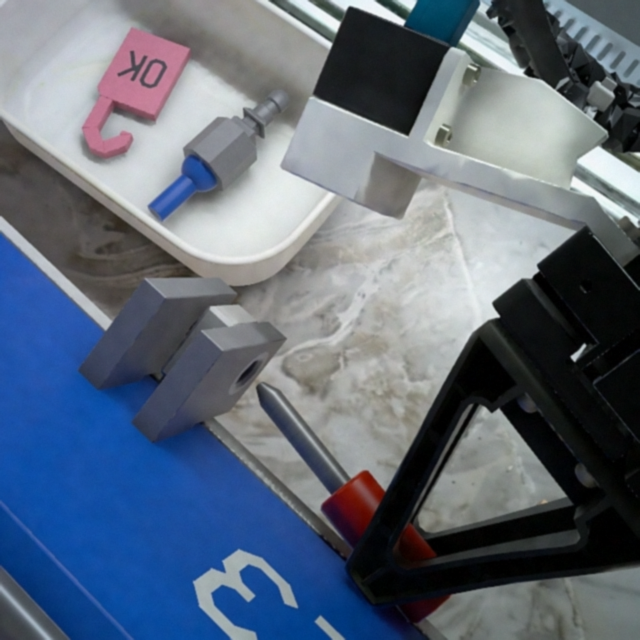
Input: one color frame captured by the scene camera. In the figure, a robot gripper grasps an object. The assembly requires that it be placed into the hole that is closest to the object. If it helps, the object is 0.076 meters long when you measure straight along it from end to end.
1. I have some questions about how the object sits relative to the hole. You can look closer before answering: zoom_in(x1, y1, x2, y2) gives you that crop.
zoom_in(220, 310, 370, 460)
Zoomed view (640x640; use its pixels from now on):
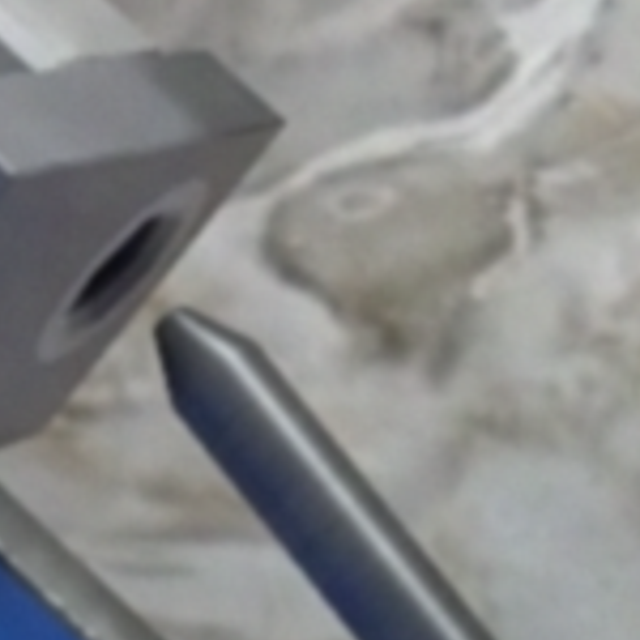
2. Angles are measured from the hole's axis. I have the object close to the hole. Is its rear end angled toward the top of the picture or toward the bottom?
Bottom
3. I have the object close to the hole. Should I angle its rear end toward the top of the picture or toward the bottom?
Top
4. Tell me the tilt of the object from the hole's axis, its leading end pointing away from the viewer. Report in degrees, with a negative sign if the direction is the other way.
-2
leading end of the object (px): [167, 316]
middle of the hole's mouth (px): [122, 270]
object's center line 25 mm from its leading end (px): [406, 616]
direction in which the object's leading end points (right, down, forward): [-0.63, -0.76, 0.18]
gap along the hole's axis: 4.6 mm
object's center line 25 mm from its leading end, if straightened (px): [447, 575]
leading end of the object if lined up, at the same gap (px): [171, 316]
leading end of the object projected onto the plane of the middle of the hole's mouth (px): [117, 270]
